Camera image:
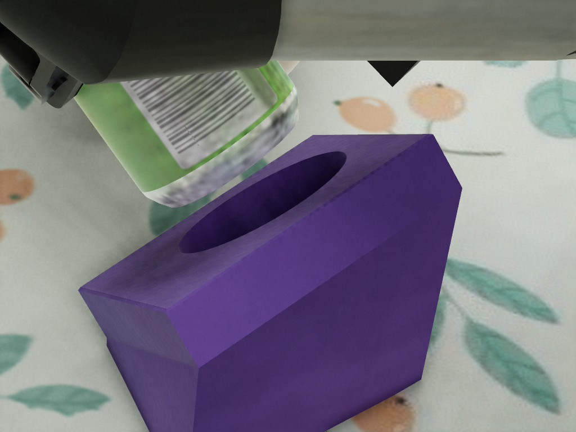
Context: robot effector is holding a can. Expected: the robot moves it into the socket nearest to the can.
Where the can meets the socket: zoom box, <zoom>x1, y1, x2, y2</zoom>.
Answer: <zoom>80, 0, 430, 350</zoom>
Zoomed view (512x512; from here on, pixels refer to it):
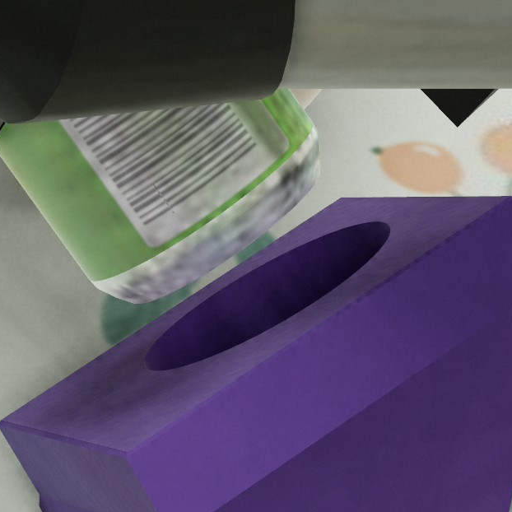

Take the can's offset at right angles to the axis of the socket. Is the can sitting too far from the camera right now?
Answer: Yes

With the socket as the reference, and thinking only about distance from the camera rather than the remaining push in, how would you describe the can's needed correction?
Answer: Closer to the camera

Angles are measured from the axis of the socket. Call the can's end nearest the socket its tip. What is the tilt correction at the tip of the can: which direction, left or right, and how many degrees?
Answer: Left, 5°

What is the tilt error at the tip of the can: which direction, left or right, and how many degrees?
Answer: Right, 5°
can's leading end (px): (225, 235)
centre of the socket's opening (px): (266, 294)
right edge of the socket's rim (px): (388, 225)
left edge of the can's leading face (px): (127, 304)
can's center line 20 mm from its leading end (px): (171, 158)
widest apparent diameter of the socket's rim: 281 px
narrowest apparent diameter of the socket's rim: 59 px
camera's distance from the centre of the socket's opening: 60.8 cm
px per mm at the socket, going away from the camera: 1.0
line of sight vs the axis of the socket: 78 deg
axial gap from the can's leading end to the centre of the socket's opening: 15 mm
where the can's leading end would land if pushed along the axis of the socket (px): (259, 295)
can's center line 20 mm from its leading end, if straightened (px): (178, 154)
